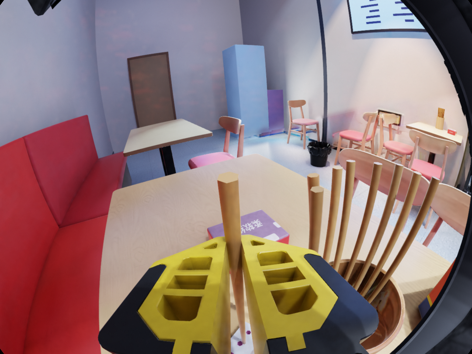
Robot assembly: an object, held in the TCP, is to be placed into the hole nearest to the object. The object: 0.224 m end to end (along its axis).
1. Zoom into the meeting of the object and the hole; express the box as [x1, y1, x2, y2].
[190, 254, 290, 354]
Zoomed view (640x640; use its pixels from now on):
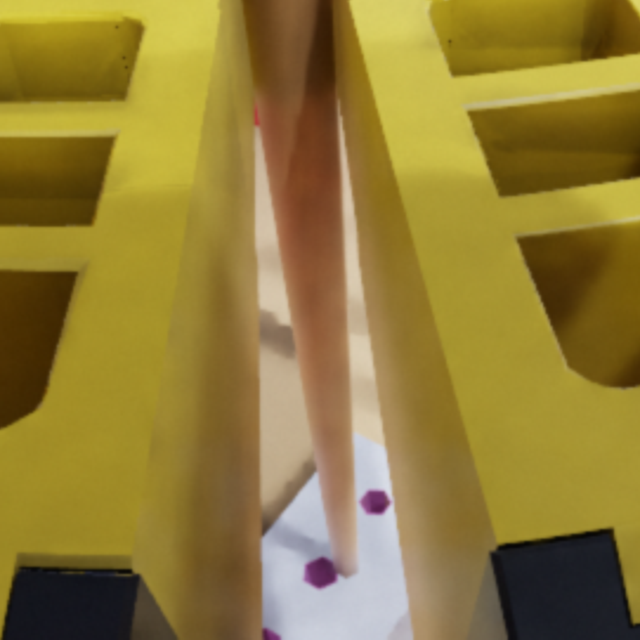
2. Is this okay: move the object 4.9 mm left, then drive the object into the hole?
No. Tilt the object's tail end 5° away from the camera, pivoting on its lower end. Then make that move, and guide it straight in.
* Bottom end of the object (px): (346, 567)
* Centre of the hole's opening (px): (321, 573)
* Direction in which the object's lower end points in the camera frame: [0.05, 0.86, 0.50]
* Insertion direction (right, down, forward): [0.08, 0.90, 0.43]
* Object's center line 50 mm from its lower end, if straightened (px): (330, 478)
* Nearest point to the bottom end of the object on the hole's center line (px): (320, 571)
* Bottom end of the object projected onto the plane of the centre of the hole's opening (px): (347, 568)
